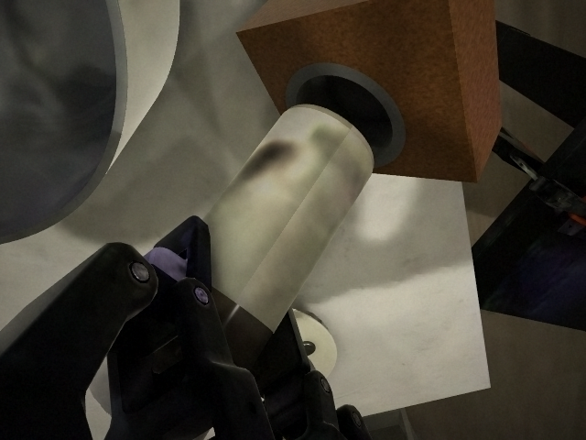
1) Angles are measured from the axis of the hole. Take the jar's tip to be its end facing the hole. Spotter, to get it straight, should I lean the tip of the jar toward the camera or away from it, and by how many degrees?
Away from the camera, 5°
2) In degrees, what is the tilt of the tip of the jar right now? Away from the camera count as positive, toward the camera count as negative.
-5°
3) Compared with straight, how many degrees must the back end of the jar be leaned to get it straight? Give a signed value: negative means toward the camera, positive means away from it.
-5°
